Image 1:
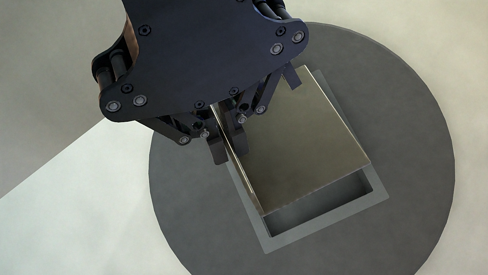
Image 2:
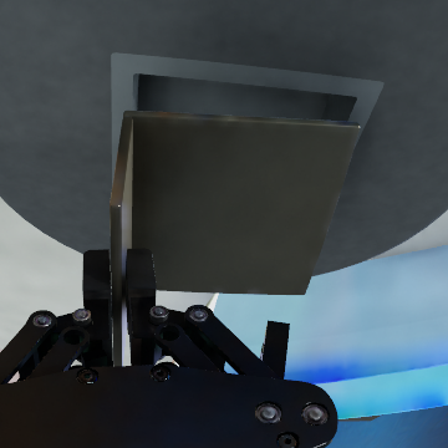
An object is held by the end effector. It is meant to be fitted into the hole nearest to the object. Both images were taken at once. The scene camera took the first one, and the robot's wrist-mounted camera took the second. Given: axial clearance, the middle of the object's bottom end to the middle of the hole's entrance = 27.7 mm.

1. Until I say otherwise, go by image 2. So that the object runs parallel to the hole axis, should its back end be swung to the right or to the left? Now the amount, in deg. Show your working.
Leading end at (229, 214)
30 mm back along its center line: (233, 285)
If it were straight, that would be at (226, 296)
The difference has a component of 6.4 px to the right
At about 3.34 px/mm, that's 6.4 / 3.34 = 1.9 mm
Its back end leans asin(1.9 / 30) = 4° that way, so its leading end points to the left
Answer: left, 4°
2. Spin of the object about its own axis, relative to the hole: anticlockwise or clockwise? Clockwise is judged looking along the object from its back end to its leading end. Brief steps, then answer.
Across its leading end, its midline runs from (123, 208) to (330, 217)
Matched to the hole, that would run from (123, 206) to (329, 220)
So it's rolled about 2° anticlockwise
Answer: anticlockwise
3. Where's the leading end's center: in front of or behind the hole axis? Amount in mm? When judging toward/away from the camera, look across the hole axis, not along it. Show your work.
Leading end at (229, 214), hole at (229, 165)
Gap along the axis ≈ 27.7 mm
Pushed straight in, it lands at (229, 149)
Its miss has a component of 15.6 px toward the viewer
Scale that way ≈ 1.7 px/mm
Offset = 15.6 / 1.7 = 9.2 mm
Answer: in front, 9.2 mm
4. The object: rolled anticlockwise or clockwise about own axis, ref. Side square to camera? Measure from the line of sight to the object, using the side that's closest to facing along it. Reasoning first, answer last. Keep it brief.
Across its leading end, its midline runs from (123, 208) to (330, 217)
Square to the camera, that would run from (125, 221) to (332, 204)
So it's rolled about 10° clockwise
Answer: clockwise
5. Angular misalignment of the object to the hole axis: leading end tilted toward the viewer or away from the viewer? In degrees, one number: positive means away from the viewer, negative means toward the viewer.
12
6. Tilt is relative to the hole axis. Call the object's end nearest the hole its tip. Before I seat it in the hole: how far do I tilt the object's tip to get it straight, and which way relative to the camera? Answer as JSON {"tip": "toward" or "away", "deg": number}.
{"tip": "toward", "deg": 12}
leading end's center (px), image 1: (285, 136)
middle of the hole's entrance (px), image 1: (293, 157)
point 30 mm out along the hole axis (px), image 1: (293, 147)
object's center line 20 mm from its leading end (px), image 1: (281, 120)
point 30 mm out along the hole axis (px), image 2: (228, 234)
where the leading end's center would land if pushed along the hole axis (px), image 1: (286, 146)
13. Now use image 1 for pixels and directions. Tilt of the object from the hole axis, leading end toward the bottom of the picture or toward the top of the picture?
down
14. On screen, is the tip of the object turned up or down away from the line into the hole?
down
